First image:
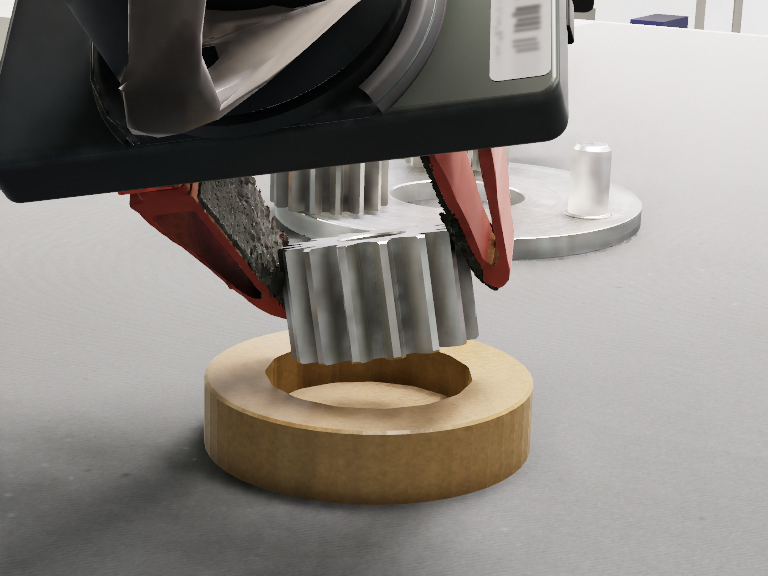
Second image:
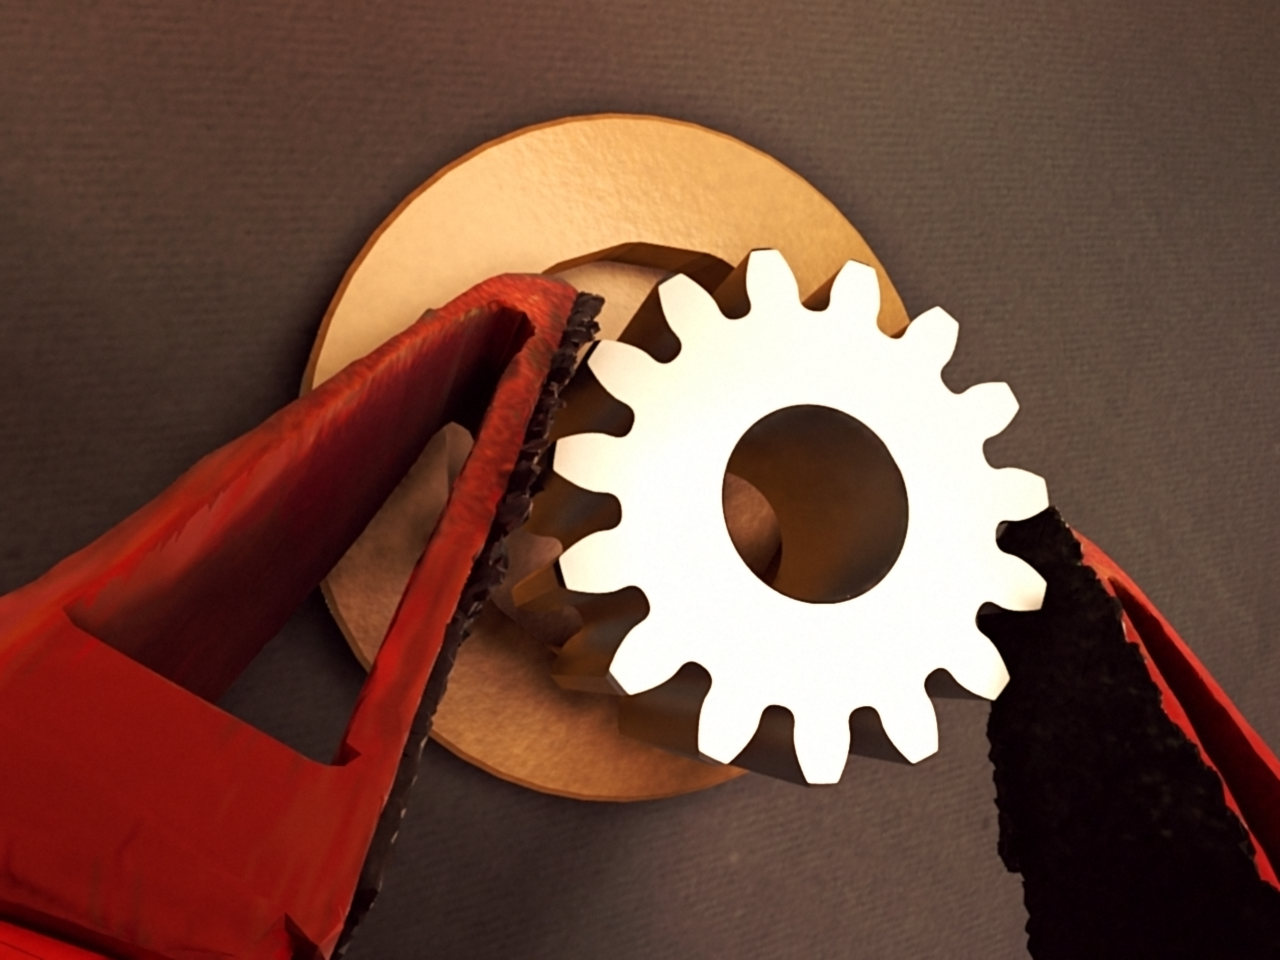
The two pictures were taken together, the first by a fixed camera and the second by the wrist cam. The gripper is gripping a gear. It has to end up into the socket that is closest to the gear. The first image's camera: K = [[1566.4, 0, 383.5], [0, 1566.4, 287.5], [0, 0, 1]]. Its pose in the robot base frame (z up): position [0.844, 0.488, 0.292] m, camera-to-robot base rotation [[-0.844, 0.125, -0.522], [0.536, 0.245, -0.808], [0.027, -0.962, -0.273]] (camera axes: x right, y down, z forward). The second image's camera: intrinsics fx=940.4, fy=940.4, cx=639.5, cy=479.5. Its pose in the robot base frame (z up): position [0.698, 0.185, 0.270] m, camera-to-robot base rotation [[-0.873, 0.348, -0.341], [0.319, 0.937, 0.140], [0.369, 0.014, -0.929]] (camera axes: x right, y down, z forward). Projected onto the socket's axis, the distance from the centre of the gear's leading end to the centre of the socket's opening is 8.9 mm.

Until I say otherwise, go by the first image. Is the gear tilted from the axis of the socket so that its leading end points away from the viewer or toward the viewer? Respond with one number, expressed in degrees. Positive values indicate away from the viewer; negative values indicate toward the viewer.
-10.1

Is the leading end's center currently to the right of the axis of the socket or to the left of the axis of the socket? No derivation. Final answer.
Right

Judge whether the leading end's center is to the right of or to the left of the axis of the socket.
Right

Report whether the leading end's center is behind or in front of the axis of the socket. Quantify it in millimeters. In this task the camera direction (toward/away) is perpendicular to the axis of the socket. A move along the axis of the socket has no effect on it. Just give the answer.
In front, 8.0 mm

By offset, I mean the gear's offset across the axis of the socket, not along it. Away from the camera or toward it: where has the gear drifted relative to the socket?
Toward it

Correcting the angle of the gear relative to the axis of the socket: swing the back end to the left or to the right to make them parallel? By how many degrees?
Right, 9.0°
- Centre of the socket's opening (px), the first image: (369, 372)
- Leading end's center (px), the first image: (386, 347)
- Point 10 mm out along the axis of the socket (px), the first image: (370, 331)
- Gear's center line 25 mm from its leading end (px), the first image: (371, 237)
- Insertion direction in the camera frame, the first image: [-0.03, 0.96, 0.27]
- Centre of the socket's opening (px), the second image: (661, 459)
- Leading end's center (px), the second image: (712, 543)
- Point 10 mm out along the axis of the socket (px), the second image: (700, 458)
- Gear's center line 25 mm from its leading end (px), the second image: (816, 502)
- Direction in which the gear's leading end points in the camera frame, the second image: [-0.25, 0.19, 0.95]
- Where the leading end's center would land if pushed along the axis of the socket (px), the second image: (676, 537)
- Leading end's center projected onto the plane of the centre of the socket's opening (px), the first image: (384, 384)

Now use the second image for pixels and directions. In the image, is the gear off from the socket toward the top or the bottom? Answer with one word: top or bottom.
bottom

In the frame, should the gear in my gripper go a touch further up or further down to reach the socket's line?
up
